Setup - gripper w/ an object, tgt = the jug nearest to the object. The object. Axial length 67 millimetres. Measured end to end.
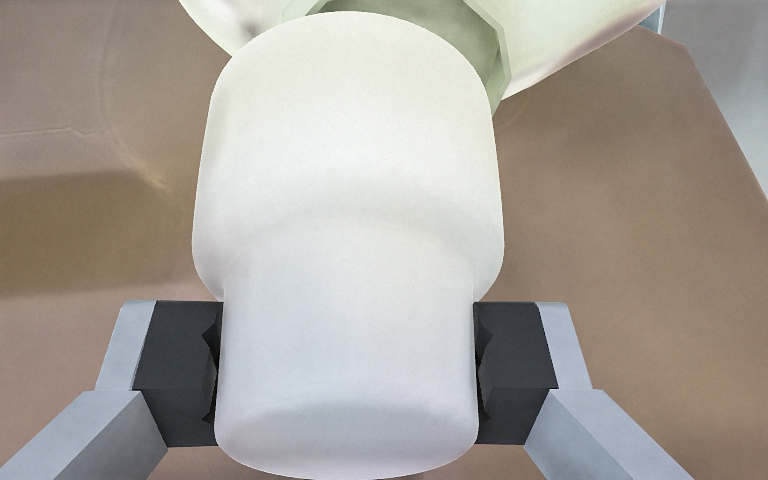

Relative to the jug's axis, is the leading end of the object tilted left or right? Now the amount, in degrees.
2° right

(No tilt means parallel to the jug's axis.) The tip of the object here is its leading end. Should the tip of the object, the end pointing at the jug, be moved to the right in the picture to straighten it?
No

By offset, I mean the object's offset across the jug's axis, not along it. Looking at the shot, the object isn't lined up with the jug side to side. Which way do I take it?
Right

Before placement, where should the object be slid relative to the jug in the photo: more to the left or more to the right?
It should be slid more to the right.

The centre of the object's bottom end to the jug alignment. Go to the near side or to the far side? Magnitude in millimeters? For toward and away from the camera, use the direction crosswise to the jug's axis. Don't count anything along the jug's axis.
2.2 mm to the near side

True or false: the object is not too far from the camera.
False
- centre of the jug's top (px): [393, 85]
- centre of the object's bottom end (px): [351, 127]
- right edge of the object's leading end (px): [488, 122]
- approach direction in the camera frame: [-0.06, -0.81, 0.58]
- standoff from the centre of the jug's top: 10.0 mm
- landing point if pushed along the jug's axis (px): [350, 95]
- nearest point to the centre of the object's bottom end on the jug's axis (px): [396, 117]
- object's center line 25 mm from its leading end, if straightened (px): [355, 222]
